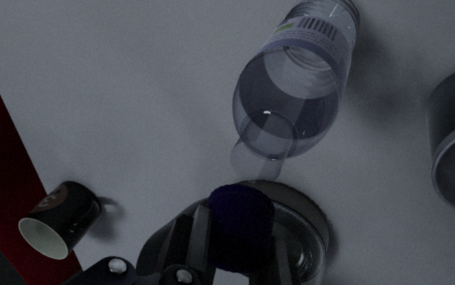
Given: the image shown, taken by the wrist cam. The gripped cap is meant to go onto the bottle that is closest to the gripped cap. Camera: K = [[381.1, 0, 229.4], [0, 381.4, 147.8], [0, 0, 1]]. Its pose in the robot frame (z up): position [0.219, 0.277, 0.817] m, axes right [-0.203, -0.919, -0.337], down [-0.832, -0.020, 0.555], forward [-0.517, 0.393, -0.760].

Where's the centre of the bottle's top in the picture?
x=268, y=136
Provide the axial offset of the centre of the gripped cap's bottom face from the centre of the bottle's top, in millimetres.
43.1 mm
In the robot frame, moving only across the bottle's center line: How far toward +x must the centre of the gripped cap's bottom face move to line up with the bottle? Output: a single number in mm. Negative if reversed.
8.5
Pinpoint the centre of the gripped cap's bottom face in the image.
x=241, y=205
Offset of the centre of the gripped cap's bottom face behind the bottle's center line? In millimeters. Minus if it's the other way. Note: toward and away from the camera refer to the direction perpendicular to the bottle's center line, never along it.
8.2
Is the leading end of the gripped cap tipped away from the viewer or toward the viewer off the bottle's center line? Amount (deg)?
toward, 6 deg
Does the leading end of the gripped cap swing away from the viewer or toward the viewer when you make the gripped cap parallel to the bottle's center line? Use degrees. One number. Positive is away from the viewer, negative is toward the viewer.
6
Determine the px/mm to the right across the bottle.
2.0
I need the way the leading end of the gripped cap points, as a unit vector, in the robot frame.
[0.18, 0.10, -0.98]
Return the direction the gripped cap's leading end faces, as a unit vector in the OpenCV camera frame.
[0.20, -0.70, 0.69]
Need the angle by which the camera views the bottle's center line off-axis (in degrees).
36 deg
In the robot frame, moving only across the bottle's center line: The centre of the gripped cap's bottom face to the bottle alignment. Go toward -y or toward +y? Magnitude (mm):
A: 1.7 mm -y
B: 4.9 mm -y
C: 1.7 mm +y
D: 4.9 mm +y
A
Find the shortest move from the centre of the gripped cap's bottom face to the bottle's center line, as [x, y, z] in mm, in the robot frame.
[8.5, -1.7, 0.0]
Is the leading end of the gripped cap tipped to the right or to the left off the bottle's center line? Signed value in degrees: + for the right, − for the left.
-10
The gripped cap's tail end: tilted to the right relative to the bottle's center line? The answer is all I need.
yes
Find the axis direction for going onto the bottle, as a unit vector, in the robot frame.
[0.00, 0.00, -1.00]
